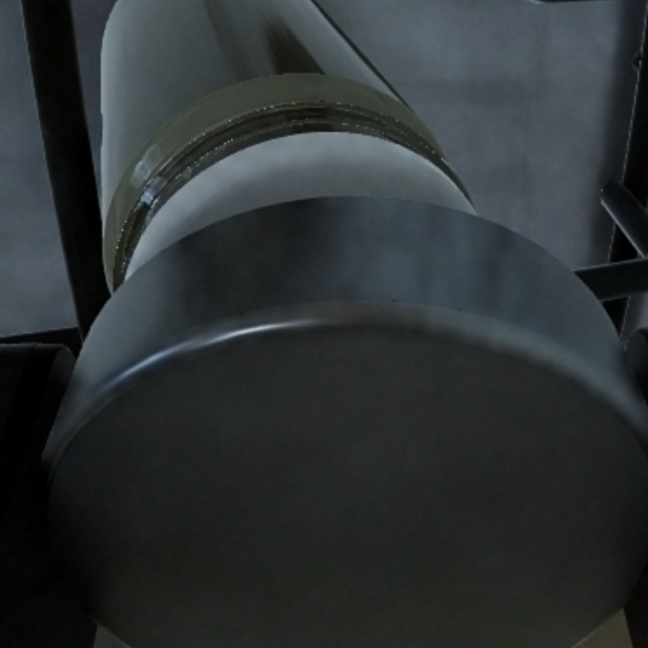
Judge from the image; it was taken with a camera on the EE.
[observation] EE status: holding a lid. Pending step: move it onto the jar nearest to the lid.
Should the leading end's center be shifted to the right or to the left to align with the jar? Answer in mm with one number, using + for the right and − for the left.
1
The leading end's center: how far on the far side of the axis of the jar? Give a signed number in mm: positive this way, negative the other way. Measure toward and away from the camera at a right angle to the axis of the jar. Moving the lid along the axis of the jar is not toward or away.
-5
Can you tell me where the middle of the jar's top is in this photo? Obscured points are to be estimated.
[318, 327]
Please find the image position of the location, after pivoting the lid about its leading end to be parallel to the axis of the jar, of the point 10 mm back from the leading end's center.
[389, 533]
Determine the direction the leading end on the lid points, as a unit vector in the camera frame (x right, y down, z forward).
[0.01, -0.51, 0.86]
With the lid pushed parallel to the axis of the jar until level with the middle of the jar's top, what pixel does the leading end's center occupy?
[297, 296]
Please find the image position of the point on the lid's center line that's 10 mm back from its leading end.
[353, 537]
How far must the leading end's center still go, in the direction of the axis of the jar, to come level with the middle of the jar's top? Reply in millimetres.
21 mm
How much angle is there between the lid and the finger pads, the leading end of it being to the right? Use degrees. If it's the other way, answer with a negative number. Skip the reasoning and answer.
0
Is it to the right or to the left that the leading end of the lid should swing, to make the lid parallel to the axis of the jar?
left
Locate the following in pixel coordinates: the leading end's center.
[352, 439]
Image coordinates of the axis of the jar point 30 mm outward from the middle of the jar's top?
[412, 556]
